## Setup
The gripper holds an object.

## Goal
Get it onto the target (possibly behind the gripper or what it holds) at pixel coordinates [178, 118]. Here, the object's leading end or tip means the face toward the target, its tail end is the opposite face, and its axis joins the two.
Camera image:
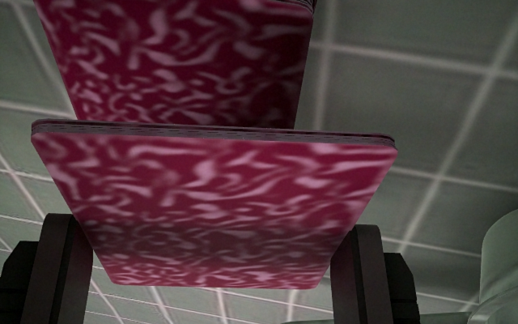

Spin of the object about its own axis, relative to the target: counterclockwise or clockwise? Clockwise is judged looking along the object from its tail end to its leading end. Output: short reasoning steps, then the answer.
Across its leading end, its midline runs from (82,221) to (342,230)
Matched to the target, that would run from (83,223) to (343,228)
So it's rolled about 2° clockwise
=> Clockwise
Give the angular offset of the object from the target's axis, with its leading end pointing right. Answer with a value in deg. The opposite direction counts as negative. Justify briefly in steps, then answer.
Leading end at (214,225)
10 mm back along its center line: (212,270)
If it were straight, that would be at (203,268)
The difference has a component of 9.3 px right
At about 4.72 px/mm, that's 9.3 / 4.72 = 2.0 mm
Its tail end leans asin(2.0 / 10) = 12° that way, so its leading end points left
=> -12
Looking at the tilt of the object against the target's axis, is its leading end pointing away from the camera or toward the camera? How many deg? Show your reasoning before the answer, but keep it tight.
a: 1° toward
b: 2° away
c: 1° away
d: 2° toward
Leading end at (214,225)
10 mm back along its center line: (212,270)
If it were straight, that would be at (203,268)
The difference has a component of 0.6 px away from the camera
At about 1.65 px/mm, that's 0.6 / 1.65 = 0.4 mm
Its tail end leans asin(0.4 / 10) = 2° that way, so its leading end points toward the camera
=> d
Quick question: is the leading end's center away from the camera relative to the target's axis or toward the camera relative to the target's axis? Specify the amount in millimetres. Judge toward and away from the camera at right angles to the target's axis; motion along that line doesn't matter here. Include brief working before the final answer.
Leading end at (214,225), target at (178,118)
Gap along the axis ≈ 27.4 mm
Pushed straight on, it lands at (240,125)
Its miss has a component of 10.6 px toward the camera
Scale that way ≈ 2.24 px/mm
Offset = 10.6 / 2.24 = 4.7 mm
=> Toward, 4.7 mm
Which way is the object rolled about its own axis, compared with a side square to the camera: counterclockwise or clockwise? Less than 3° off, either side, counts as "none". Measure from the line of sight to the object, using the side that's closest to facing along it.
none
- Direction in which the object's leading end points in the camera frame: [0.01, -0.89, 0.45]
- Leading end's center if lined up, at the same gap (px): (146,216)
